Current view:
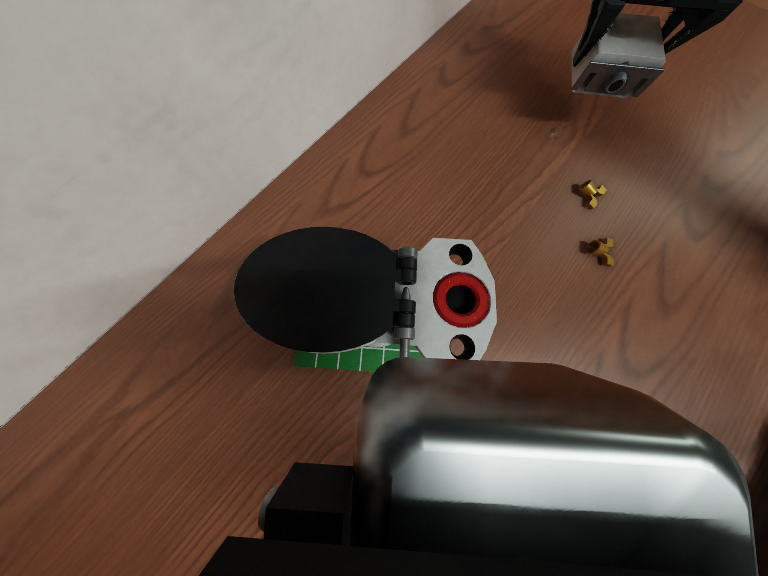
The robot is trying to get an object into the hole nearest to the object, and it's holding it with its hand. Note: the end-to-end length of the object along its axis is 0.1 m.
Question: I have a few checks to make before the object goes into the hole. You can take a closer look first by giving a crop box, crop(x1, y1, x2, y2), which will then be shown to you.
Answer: crop(350, 250, 450, 350)
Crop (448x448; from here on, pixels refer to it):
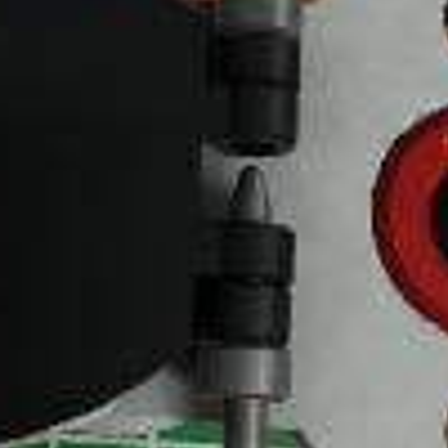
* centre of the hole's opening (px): (253, 148)
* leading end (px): (251, 164)
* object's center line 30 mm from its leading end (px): (246, 377)
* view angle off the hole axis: 75°
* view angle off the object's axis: 75°
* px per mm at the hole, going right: 6.9
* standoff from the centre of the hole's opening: 0.0029 m
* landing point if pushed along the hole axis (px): (252, 145)
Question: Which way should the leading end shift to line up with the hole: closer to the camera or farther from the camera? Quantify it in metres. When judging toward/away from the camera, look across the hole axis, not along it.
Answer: Hard to tell from this view: somewhere between 0.0030 m closer and 0.0080 m farther. A closer look or another angle would help.
